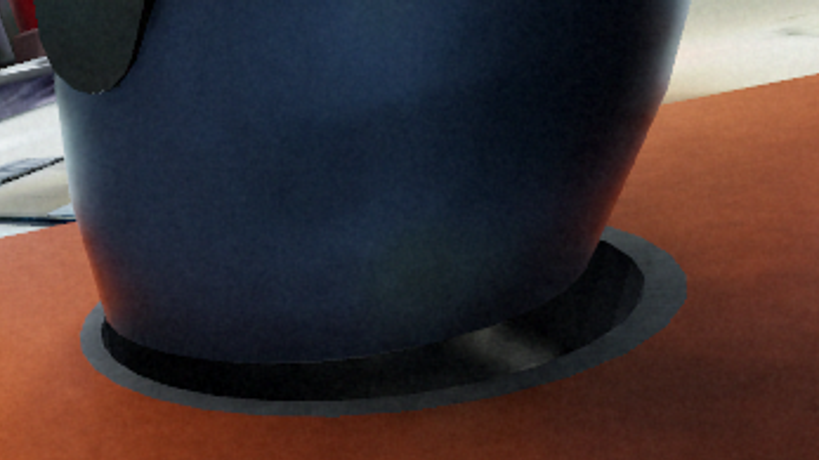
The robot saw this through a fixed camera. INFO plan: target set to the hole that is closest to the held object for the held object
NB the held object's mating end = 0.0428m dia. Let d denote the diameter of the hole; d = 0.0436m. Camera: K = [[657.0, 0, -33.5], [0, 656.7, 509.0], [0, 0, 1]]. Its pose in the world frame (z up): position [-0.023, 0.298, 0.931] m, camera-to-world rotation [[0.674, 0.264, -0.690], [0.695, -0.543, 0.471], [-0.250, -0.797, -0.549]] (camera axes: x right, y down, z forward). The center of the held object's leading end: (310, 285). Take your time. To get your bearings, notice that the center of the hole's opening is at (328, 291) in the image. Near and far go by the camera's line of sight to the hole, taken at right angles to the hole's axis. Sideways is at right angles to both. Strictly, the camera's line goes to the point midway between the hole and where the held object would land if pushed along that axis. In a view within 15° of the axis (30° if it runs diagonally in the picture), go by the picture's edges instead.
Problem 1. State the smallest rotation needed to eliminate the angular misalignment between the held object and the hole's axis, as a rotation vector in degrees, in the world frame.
[0, 0, 0]
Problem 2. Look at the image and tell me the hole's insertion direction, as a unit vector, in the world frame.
[0.00, 0.00, -1.00]
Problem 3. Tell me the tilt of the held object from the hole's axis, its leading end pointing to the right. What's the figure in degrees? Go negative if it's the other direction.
-0.1
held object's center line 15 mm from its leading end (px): (316, 115)
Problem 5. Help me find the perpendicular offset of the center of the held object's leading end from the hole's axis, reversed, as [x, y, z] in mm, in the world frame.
[2.2, -0.9, 0.0]
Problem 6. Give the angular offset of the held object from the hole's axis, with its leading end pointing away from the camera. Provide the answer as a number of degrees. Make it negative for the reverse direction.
-0.1
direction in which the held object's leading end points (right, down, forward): [0.25, 0.80, 0.55]
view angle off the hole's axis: 69.2 degrees
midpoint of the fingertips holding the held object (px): (222, 31)
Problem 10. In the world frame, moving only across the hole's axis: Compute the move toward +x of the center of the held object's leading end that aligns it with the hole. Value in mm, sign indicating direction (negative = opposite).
2
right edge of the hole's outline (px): (635, 260)
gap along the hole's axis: 0 mm
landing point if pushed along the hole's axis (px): (310, 287)
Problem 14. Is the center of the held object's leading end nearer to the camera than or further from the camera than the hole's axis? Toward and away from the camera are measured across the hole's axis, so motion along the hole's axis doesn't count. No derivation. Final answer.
further
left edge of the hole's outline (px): (106, 313)
